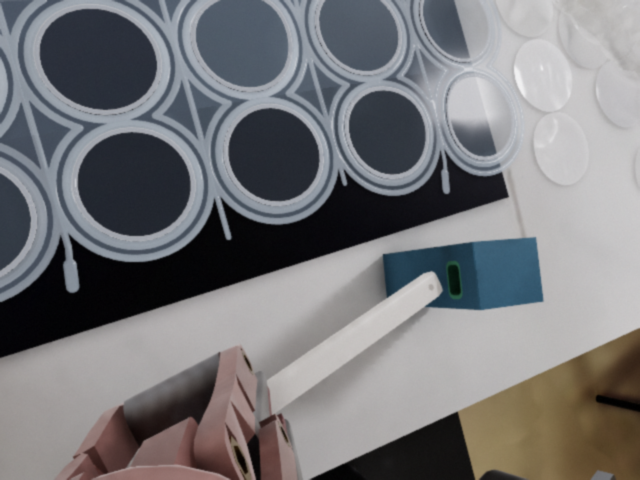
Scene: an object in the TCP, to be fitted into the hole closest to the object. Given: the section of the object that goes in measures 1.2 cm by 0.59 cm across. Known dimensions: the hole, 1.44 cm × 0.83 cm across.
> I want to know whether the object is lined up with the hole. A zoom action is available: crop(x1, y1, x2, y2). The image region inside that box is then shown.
crop(360, 200, 500, 340)
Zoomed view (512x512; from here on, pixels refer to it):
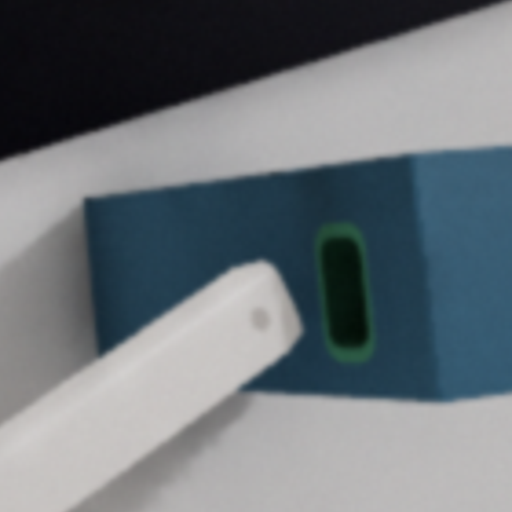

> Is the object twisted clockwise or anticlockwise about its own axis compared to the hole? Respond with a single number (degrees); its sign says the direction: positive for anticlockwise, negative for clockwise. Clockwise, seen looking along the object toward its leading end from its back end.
2

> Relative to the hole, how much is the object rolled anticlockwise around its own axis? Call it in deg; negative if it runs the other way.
2

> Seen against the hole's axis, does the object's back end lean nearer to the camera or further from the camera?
Nearer

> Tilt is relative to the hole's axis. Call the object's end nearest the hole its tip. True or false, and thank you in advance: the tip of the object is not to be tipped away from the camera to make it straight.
True

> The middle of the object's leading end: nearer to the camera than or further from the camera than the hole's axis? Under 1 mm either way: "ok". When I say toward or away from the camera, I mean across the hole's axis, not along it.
ok

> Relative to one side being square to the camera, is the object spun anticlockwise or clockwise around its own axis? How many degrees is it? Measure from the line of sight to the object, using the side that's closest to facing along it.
Clockwise, 19°

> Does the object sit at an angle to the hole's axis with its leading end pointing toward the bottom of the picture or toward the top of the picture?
Up

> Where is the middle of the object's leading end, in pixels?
(280, 296)

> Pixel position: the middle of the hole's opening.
(344, 292)

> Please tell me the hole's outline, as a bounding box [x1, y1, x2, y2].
[320, 236, 368, 349]

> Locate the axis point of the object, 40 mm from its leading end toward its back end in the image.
(57, 452)

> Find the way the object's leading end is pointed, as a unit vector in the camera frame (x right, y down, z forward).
[0.76, -0.41, 0.50]

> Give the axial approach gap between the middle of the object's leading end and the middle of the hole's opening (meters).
0.010 m

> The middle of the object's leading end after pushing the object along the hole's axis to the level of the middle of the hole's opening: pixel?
(342, 289)
